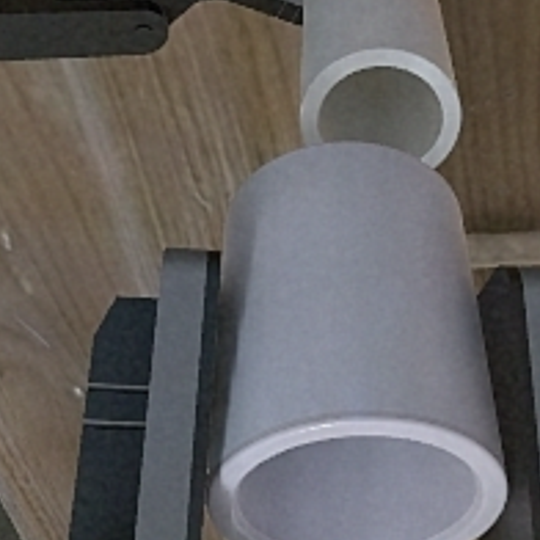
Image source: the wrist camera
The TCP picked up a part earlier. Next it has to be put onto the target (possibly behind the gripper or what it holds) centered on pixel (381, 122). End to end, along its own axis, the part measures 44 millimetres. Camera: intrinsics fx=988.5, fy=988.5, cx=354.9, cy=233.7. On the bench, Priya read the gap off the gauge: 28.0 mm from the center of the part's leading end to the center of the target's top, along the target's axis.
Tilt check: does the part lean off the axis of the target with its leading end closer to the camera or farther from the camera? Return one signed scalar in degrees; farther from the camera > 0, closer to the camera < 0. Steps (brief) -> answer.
If it were straight, the part would be seen about 38° from end-on
It's seen about 45° from end-on
Its tail end leans 45 - 38 = 7° farther from the camera, so its leading end points closer to the camera
Final answer: -7
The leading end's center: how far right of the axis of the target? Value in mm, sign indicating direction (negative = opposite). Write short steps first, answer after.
Leading end at (343, 230), target at (381, 122)
Gap along the axis ≈ 28.0 mm
Pushed straight on, it lands at (339, 127)
Its miss has a component of 41.5 px left
Scale that way ≈ 6.04 px/mm
Offset = 41.5 / 6.04 = 6.9 mm
Final answer: -6.9
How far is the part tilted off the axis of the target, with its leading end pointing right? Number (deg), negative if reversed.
0
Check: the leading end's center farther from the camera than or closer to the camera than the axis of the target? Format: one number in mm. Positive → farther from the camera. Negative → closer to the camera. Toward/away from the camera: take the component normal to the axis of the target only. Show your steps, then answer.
Leading end at (343, 230), target at (381, 122)
Gap along the axis ≈ 28.0 mm
Pushed straight on, it lands at (339, 127)
Its miss has a component of 2.0 px farther from the camera
Scale that way ≈ 5.18 px/mm
Offset = 2.0 / 5.18 = 0.4 mm
Final answer: +0.4
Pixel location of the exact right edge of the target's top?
(462, 116)
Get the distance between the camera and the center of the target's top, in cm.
16.5 cm
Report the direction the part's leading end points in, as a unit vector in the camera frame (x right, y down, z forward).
[-0.05, -0.71, 0.70]
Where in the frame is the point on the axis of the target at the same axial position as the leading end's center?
(391, 224)
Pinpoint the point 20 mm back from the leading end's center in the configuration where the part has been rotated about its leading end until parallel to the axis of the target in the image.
(346, 325)
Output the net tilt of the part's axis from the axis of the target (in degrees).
8
